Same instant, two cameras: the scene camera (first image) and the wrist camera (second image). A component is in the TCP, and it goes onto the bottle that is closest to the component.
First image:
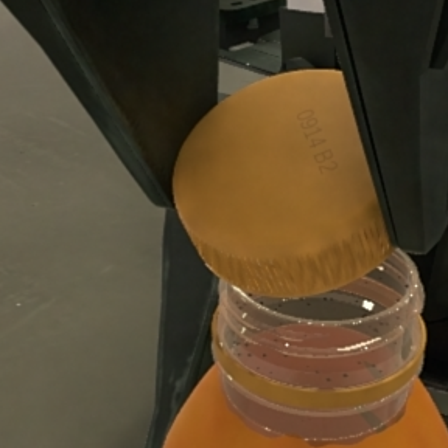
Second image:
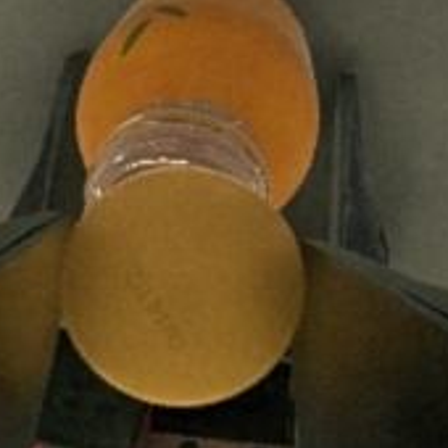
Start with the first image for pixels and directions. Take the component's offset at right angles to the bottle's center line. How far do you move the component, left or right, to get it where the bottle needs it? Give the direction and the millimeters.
4 mm right

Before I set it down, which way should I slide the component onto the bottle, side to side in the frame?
Right

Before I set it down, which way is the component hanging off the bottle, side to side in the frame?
Left

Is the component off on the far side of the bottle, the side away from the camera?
Yes

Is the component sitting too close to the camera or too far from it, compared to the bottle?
Too far

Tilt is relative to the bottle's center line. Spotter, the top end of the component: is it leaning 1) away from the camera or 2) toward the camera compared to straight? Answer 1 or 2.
2

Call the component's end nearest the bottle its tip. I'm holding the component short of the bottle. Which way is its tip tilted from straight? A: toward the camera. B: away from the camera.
B

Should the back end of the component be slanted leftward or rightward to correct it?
It should be slanted rightward.

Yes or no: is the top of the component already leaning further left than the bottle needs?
yes

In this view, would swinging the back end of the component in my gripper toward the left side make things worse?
Yes
